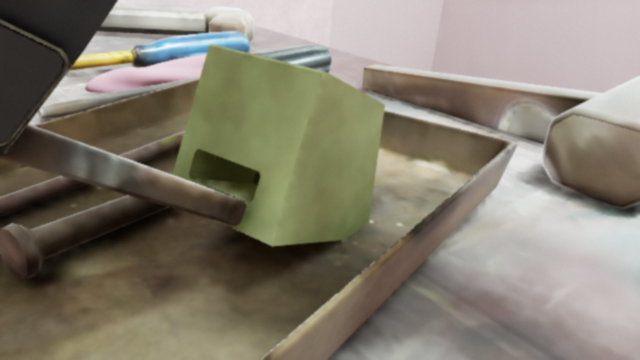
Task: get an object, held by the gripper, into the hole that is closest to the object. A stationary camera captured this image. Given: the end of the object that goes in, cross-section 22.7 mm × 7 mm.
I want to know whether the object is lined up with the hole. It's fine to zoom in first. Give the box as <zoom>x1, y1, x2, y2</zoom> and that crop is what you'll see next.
<zoom>0, 20, 330, 350</zoom>
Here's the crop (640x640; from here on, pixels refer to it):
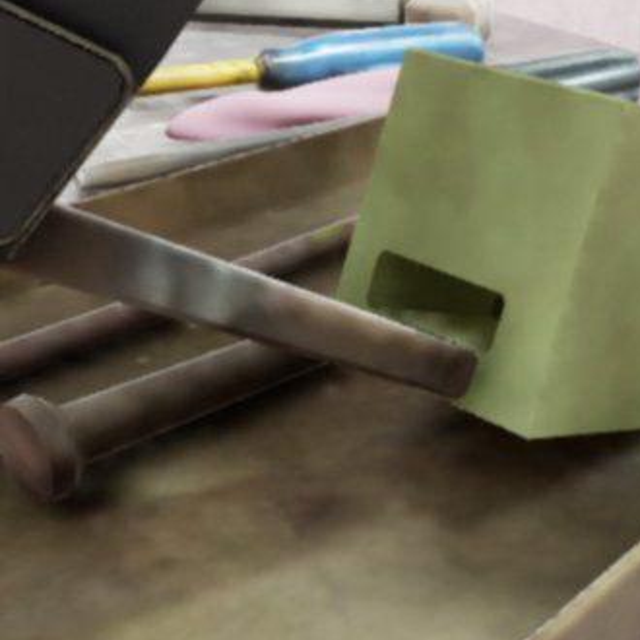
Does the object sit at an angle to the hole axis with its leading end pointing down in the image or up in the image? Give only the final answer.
down
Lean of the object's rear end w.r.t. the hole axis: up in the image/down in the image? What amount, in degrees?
up, 12°
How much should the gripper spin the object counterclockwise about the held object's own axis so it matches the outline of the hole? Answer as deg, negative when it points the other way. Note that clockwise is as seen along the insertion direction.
-3
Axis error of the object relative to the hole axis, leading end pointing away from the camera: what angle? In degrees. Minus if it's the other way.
-8
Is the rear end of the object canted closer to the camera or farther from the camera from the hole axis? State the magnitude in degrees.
farther, 8°
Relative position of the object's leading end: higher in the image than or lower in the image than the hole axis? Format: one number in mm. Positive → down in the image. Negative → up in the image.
9
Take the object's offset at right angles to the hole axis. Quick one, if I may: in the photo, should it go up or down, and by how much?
Up, 9 mm
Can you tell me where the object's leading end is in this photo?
(421, 358)
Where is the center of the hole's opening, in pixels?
(432, 300)
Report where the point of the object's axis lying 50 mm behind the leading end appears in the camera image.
(81, 247)
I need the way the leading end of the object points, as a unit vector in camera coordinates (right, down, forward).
[0.56, 0.27, 0.78]
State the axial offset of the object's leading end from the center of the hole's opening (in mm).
2 mm
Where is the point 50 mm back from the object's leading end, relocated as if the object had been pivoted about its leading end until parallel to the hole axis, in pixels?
(100, 346)
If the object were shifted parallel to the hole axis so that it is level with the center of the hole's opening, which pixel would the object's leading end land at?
(428, 358)
